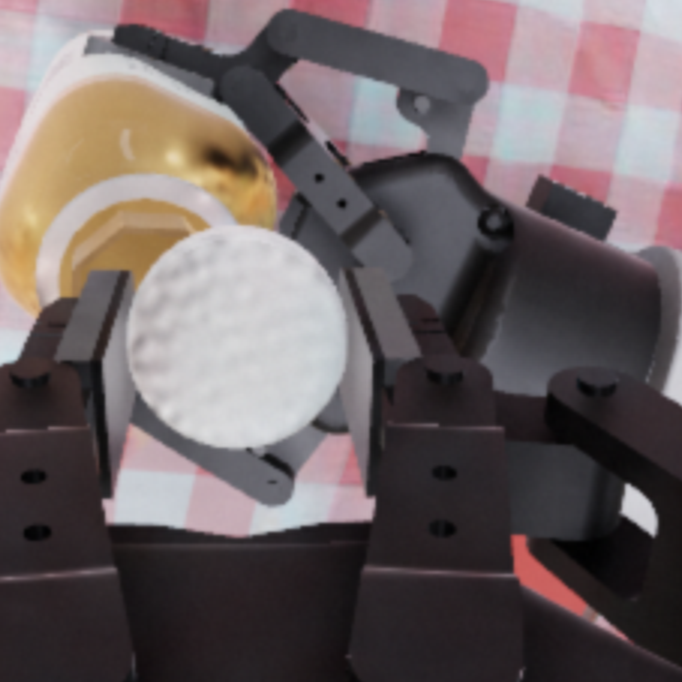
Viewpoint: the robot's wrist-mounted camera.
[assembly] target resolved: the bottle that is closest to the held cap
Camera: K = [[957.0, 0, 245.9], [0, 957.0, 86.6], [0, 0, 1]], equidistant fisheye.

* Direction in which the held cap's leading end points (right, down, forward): [-0.01, 0.07, 1.00]
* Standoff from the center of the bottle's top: 14.4 mm
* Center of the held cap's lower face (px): [237, 329]
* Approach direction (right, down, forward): [-0.17, -0.15, 0.97]
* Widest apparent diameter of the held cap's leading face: 209 px
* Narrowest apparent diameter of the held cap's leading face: 202 px
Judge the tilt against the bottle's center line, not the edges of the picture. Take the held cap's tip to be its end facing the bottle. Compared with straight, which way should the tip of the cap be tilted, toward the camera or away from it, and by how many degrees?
Toward the camera, 15°
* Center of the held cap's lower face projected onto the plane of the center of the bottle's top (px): [224, 298]
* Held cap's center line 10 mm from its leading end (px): [237, 340]
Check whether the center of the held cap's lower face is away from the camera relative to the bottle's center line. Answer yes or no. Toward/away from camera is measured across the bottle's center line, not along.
Yes
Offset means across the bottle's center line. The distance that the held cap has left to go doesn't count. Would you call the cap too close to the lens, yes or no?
No
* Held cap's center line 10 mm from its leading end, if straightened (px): [246, 353]
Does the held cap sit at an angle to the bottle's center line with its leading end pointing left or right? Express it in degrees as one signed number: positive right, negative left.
5
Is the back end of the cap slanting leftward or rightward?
It slants leftward.
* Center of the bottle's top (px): [148, 301]
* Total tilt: 16°
